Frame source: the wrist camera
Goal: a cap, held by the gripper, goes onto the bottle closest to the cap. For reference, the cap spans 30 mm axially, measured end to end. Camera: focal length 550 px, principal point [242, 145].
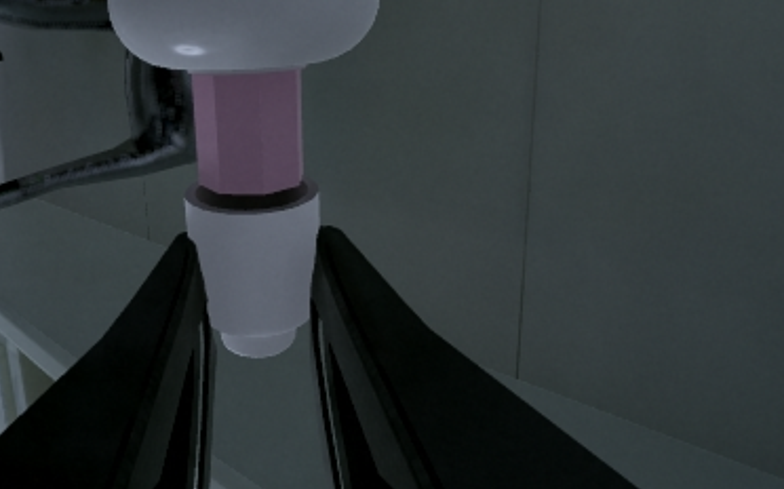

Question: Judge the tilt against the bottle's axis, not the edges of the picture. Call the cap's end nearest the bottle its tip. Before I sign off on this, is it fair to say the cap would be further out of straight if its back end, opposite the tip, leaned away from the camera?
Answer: Yes
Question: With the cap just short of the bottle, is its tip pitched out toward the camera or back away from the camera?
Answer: Out toward the camera
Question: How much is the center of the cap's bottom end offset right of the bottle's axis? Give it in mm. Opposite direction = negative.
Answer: -0.3
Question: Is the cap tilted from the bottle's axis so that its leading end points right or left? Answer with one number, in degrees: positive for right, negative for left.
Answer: 0
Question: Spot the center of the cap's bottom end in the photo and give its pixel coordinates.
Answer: [251, 189]
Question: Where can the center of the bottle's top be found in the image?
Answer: [252, 179]
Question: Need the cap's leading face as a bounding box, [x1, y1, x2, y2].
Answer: [184, 169, 318, 214]
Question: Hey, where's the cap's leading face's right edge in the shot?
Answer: [318, 186]
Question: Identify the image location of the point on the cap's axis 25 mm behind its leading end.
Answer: [257, 315]
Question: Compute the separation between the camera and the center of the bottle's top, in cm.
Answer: 9.7 cm
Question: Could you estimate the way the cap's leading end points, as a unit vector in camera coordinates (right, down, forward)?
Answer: [-0.05, -0.97, -0.25]
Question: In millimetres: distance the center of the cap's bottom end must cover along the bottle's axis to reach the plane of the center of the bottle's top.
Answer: 1.8 mm
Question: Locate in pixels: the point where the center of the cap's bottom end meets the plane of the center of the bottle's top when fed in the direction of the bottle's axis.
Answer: [250, 179]
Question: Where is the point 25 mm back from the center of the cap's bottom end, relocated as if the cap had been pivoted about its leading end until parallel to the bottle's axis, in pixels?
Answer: [257, 318]
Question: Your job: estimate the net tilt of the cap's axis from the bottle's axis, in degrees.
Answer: 2°
